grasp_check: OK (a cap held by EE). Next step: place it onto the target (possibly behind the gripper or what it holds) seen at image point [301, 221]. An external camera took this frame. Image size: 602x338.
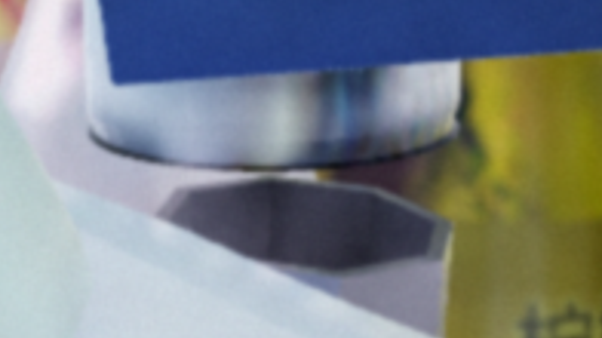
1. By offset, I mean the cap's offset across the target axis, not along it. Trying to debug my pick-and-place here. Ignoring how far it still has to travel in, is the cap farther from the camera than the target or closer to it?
Farther
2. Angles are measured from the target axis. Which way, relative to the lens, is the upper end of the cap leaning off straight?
Away from the lens
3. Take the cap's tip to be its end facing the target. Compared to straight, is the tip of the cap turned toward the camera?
Yes
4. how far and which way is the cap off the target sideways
3 mm left
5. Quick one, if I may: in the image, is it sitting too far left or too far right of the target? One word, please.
left
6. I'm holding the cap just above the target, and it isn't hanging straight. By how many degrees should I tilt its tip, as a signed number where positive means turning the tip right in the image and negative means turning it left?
-4°
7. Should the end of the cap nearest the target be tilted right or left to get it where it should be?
left
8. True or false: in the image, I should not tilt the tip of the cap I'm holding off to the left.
False
